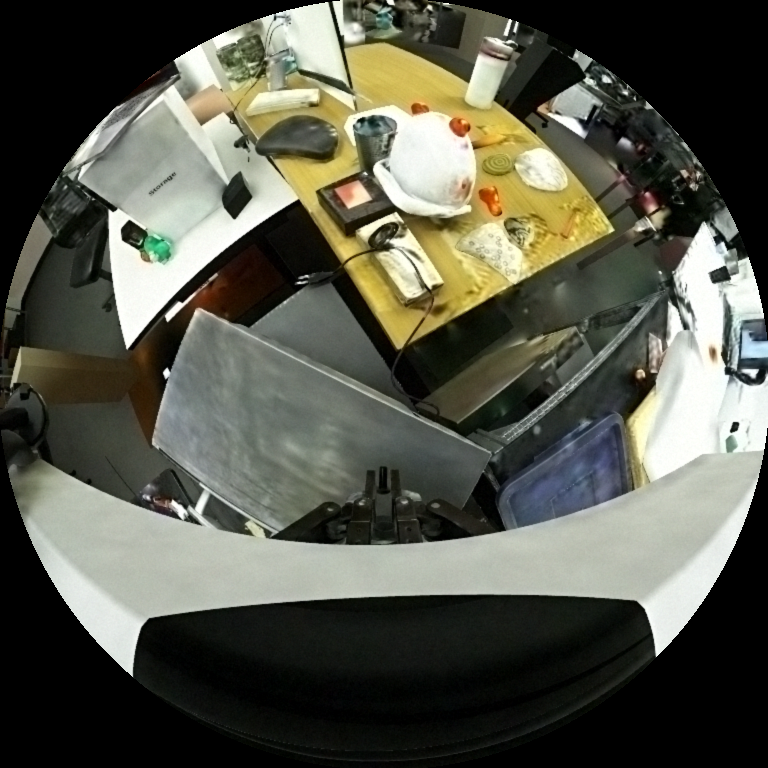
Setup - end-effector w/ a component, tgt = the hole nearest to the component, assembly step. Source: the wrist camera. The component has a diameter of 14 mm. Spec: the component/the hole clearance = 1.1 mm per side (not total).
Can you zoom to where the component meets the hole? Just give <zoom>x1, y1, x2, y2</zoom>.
<zoom>320, 450, 430, 560</zoom>
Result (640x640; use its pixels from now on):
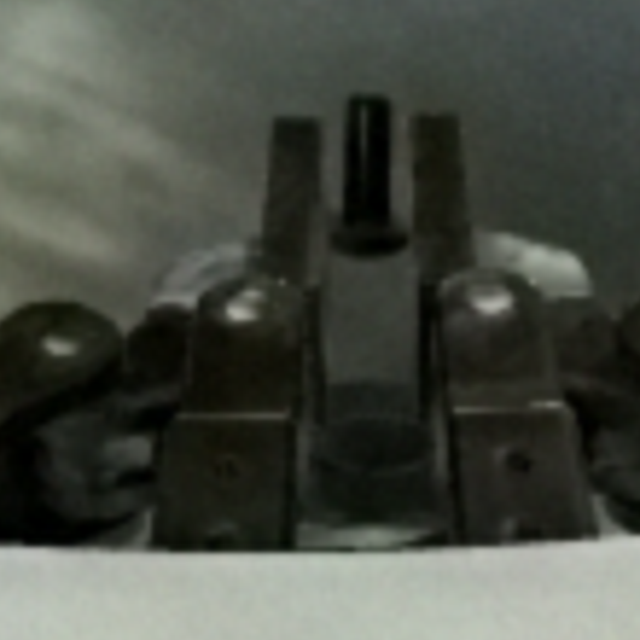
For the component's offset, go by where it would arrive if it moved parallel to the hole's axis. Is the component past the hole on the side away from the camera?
No
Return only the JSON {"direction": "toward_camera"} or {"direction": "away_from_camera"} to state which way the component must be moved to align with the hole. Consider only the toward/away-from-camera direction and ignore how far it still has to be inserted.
{"direction": "away_from_camera"}
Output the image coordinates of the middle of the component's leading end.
(365, 254)
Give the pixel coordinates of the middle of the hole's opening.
(378, 442)
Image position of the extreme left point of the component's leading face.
(321, 253)
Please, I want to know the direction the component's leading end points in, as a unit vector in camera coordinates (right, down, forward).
[-0.02, 0.99, -0.12]
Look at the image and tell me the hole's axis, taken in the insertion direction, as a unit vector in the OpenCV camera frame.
[-0.02, 1.00, -0.02]
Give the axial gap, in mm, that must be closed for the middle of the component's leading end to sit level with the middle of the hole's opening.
34 mm
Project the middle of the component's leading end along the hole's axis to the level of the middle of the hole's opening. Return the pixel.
(361, 474)
